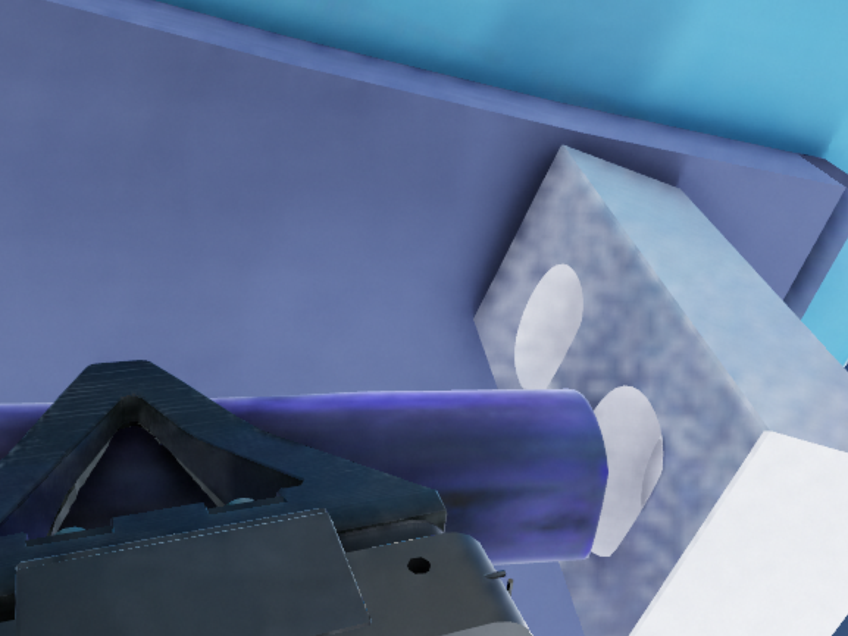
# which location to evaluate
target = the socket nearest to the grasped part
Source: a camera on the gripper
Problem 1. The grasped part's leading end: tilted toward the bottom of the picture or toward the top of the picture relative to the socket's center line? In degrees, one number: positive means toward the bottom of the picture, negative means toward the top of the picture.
-14.7
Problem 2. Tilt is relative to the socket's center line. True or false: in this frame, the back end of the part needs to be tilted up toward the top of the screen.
True
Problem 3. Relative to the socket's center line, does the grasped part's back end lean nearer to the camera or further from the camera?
further
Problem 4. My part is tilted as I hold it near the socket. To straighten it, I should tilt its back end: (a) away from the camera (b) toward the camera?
b
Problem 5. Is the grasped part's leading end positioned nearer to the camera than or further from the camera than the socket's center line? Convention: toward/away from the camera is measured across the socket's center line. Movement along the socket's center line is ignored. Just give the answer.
further
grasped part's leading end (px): [580, 472]
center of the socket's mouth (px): [613, 468]
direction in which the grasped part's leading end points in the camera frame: [0.97, 0.03, 0.24]
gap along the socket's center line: 6 mm
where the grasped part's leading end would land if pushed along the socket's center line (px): [605, 478]
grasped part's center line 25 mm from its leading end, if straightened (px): [472, 445]
